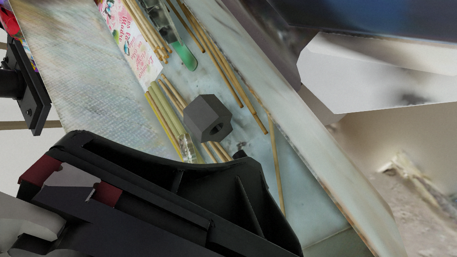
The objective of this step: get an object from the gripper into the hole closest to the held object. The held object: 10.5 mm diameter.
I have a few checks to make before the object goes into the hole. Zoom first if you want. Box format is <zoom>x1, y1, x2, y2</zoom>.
<zoom>170, 90, 270, 190</zoom>
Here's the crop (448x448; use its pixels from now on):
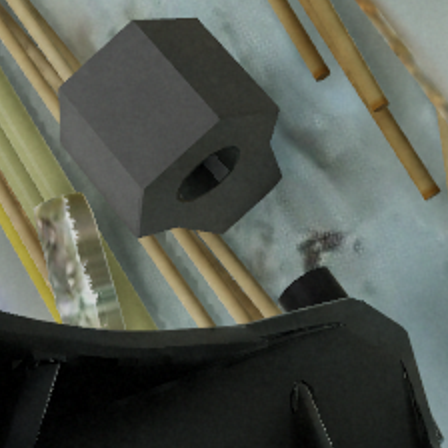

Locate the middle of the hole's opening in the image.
[208, 174]

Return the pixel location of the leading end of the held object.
[303, 286]

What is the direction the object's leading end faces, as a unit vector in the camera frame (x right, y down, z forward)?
[-0.54, -0.72, 0.44]

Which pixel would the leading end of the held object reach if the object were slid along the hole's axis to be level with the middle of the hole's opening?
[214, 182]

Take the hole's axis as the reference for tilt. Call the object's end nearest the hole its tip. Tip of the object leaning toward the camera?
No

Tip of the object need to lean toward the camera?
Yes

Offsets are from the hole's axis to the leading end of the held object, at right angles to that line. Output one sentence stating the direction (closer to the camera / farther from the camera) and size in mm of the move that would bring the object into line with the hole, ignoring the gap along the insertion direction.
Move it 4.6 mm closer to the camera.

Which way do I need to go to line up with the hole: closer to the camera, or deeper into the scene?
Closer to the camera.

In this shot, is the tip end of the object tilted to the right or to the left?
It's tilted to the right.

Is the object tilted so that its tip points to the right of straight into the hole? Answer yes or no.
yes
